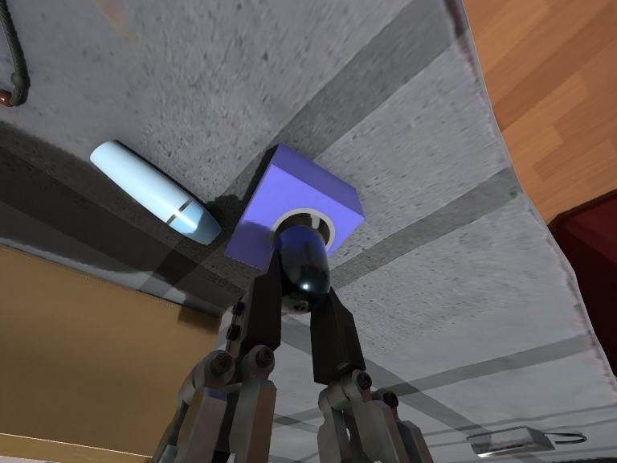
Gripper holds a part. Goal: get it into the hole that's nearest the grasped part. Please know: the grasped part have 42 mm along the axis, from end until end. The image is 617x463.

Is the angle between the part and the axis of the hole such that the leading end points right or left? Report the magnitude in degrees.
6 degrees left
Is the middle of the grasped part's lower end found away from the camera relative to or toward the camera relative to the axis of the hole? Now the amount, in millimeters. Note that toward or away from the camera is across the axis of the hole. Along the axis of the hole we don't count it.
2 mm away
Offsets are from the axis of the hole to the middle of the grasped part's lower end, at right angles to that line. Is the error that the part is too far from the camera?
Yes
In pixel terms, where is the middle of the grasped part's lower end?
(297, 248)
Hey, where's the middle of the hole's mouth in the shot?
(301, 238)
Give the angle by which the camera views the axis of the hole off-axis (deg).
39
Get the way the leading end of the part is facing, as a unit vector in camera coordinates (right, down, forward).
[-0.08, -0.61, 0.79]
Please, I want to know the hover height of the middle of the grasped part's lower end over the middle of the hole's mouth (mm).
8
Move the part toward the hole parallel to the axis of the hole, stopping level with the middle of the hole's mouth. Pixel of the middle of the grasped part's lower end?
(298, 240)
